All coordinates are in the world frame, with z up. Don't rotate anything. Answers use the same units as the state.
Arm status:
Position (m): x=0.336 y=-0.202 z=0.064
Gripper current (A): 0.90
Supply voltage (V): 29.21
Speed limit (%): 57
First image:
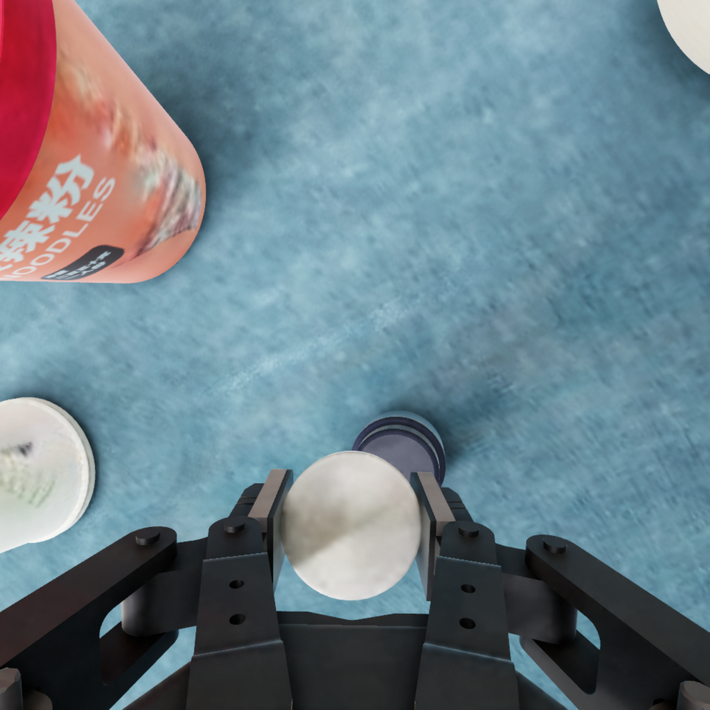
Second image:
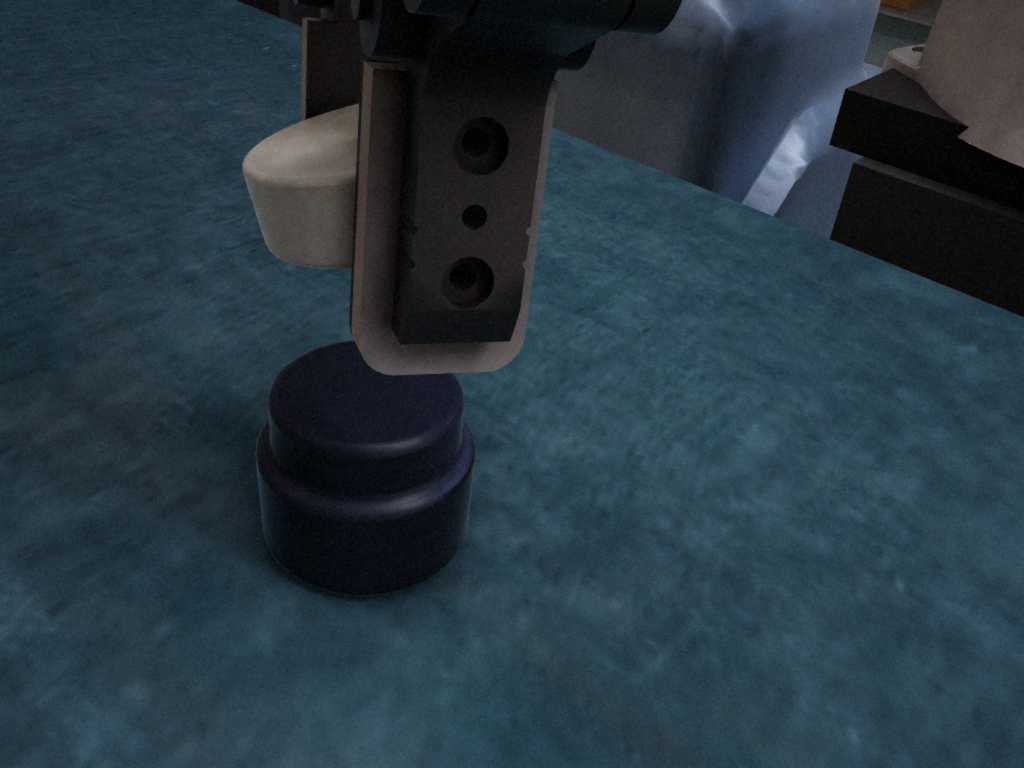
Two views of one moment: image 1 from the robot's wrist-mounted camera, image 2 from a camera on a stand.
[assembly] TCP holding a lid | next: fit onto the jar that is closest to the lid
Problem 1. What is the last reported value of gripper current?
0.90 A
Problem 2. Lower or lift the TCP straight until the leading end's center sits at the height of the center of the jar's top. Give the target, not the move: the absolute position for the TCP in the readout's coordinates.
x=0.336 y=-0.202 z=0.025
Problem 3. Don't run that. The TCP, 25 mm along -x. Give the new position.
x=0.311 y=-0.202 z=0.064
